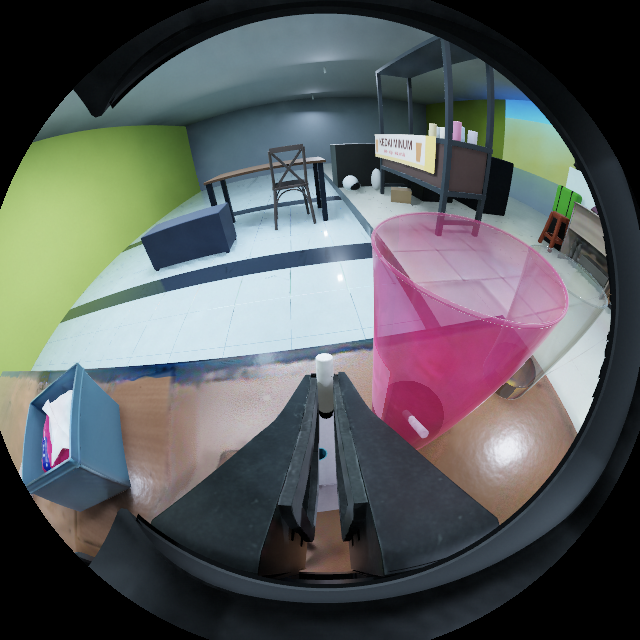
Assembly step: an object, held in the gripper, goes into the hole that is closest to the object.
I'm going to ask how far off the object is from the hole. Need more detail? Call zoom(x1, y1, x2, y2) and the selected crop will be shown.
zoom(270, 360, 430, 520)
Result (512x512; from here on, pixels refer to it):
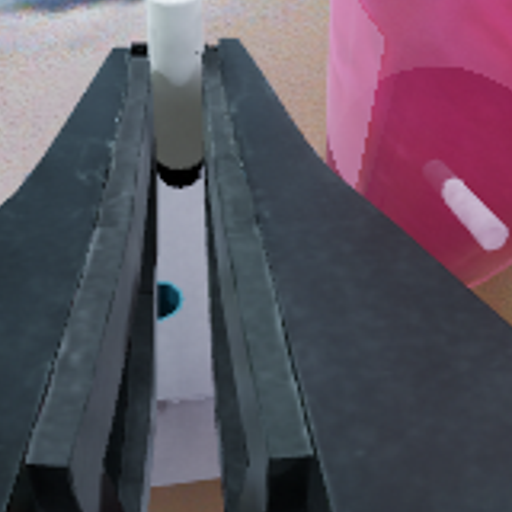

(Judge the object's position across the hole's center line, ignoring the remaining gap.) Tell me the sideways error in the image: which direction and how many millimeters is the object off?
Right, 4.2 mm

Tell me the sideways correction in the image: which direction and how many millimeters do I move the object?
Left, 4.2 mm

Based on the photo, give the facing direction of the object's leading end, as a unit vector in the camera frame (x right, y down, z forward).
[0.04, 0.95, 0.30]

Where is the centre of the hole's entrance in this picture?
(156, 300)

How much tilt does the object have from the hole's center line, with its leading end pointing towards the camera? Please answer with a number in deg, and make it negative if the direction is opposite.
-1

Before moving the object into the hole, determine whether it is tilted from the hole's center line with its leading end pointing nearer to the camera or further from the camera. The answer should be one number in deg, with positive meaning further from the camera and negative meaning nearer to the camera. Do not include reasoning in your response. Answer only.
1

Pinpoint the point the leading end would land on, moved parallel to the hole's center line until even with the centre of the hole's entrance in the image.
(183, 327)

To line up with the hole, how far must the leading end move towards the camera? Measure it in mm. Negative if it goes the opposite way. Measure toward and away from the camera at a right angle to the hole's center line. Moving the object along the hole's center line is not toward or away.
-6.3

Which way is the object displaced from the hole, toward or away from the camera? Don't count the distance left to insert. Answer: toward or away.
toward

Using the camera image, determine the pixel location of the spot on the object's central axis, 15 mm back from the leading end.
(176, 95)

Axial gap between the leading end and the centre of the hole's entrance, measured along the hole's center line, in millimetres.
32.2 mm

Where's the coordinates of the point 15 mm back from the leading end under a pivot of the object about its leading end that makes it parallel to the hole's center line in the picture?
(177, 94)

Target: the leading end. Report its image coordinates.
(179, 183)

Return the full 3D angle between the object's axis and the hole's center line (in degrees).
1

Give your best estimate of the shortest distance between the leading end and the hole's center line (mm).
7.5
